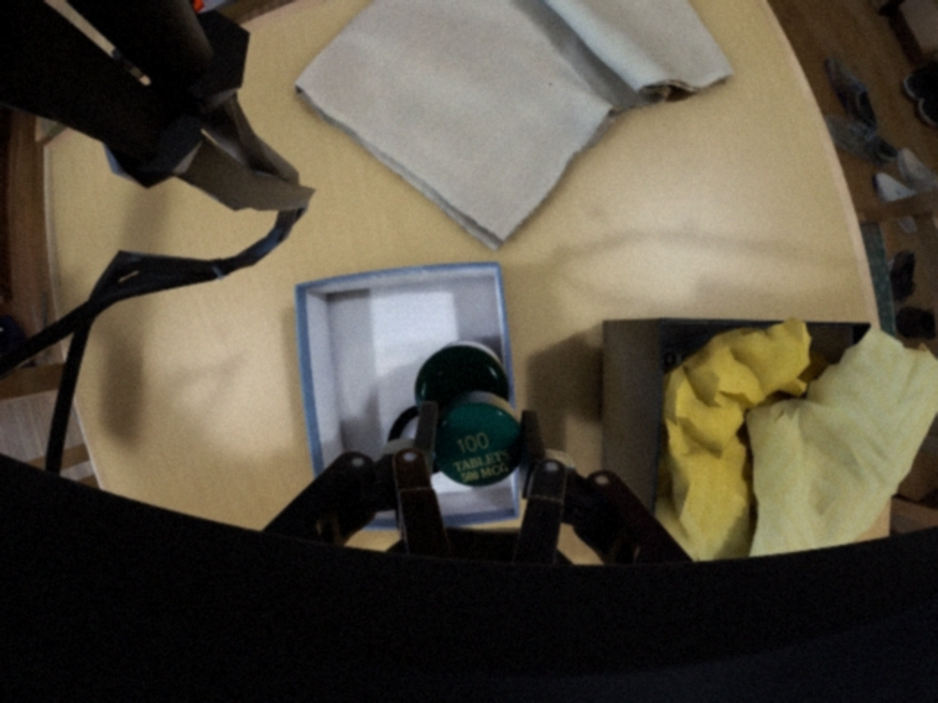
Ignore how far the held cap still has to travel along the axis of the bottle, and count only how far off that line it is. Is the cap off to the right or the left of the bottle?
It's off to the right.
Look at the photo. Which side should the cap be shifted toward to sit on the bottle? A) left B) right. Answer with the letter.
A
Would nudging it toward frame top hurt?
No
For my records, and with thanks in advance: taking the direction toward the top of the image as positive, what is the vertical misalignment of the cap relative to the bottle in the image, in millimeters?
-13.1 mm
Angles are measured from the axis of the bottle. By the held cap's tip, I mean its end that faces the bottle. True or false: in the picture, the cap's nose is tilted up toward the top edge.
True
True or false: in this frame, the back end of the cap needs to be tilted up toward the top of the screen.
True
